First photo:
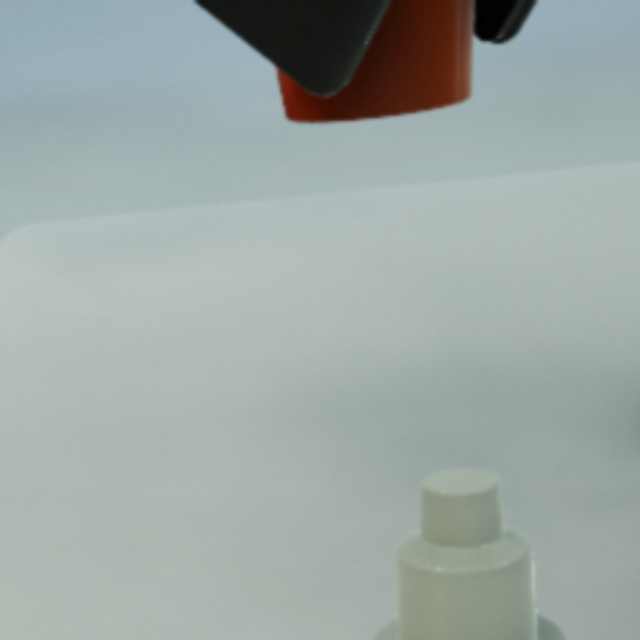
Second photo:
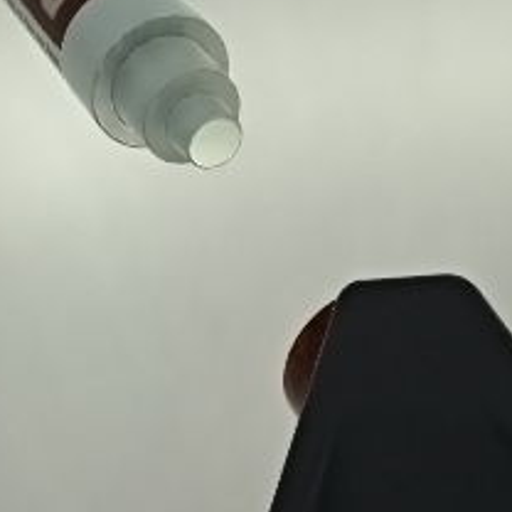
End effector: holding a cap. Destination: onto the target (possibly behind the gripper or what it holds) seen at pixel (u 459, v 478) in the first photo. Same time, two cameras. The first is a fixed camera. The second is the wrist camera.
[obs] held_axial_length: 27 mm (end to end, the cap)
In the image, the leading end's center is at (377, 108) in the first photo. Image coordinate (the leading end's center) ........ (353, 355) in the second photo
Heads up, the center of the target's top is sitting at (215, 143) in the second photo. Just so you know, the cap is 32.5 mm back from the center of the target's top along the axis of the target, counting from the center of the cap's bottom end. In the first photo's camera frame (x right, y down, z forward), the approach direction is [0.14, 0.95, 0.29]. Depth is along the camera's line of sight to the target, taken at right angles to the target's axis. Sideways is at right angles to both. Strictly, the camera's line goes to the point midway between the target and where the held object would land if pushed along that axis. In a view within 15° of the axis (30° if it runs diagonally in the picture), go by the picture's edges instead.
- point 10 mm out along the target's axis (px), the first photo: (453, 368)
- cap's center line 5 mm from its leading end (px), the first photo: (373, 47)
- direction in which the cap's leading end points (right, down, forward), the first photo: [0.14, 0.95, 0.27]
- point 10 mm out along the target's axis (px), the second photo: (256, 188)
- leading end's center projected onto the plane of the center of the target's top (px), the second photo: (204, 183)
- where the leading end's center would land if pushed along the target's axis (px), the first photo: (403, 479)
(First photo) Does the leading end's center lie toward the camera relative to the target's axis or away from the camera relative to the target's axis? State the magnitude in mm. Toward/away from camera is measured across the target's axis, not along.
0.7 mm away
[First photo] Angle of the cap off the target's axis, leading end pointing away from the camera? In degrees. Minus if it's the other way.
-1
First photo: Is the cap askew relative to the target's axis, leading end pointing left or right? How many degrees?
0°
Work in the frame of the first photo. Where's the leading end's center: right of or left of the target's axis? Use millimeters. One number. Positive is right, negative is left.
-4.8
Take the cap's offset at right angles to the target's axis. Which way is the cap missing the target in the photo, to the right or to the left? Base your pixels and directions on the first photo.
It's missing it to the left.
